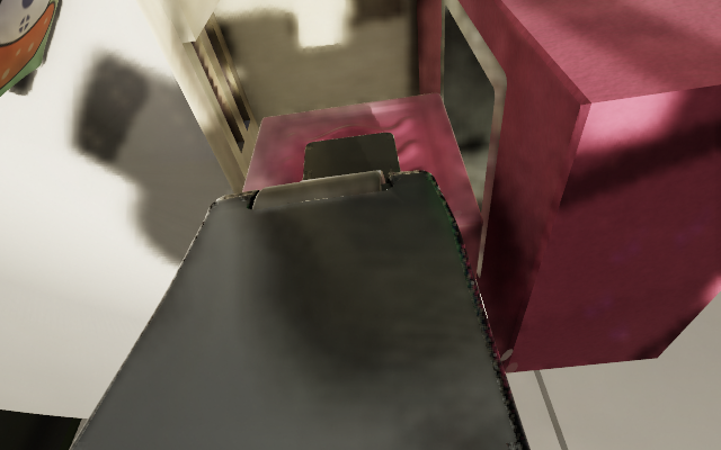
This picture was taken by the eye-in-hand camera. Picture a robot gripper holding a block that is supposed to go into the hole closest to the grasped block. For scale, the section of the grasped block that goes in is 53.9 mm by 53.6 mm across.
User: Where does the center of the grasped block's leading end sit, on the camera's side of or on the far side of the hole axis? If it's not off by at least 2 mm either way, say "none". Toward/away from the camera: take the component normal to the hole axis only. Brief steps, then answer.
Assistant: Leading end at (456, 217), hole at (460, 129)
Gap along the axis ≈ 6.2 mm
Pushed straight in, it lands at (477, 215)
Its miss has a component of 7.8 px towards the camera
Scale that way ≈ 0.72 px/mm
Offset = 7.8 / 0.72 = 10.8 mm
So: Camera's side
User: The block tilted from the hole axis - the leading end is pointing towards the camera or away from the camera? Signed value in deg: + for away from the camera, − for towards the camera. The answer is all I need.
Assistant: -1
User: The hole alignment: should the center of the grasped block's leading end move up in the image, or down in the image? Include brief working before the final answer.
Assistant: Leading end at (456, 217), hole at (460, 129)
Gap along the axis ≈ 6.2 mm
Pushed straight in, it lands at (477, 215)
Its miss has a component of 87.1 px down in the image
Scale that way ≈ 3.31 px/mm
Offset = 87.1 / 3.31 = 26.3 mm
So: Up
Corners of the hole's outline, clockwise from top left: (445, 3), (495, 91), (476, 254), (442, 149)
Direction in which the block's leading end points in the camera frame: [0.99, -0.11, -0.08]
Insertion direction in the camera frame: [0.99, -0.13, -0.07]
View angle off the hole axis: 78 deg
